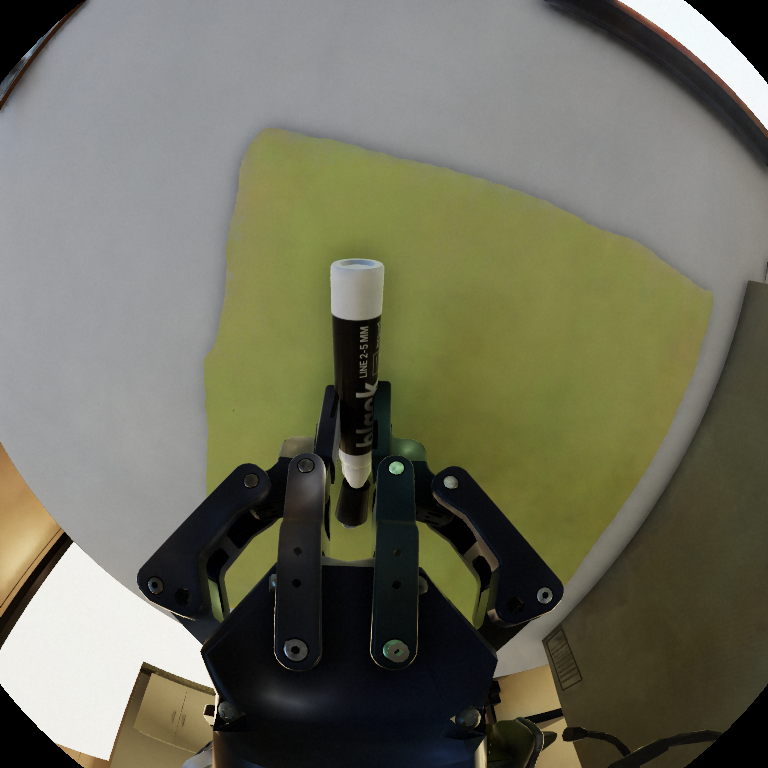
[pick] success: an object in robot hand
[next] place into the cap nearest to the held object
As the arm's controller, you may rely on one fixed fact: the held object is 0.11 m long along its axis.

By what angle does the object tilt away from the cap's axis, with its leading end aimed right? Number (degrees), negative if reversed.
6
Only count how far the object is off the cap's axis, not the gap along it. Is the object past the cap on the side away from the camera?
No
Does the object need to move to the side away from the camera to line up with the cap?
Yes
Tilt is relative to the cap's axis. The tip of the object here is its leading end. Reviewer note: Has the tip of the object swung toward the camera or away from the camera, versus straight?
The tip has swung 14° away from the camera.
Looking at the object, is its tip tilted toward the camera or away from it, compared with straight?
away
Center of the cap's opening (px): [356, 483]
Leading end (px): [356, 482]
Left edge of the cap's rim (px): [342, 480]
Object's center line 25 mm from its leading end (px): [356, 448]
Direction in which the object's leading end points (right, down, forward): [-0.05, 0.84, 0.54]
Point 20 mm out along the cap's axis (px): [361, 452]
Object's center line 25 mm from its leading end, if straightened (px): [363, 441]
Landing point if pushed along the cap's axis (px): [355, 486]
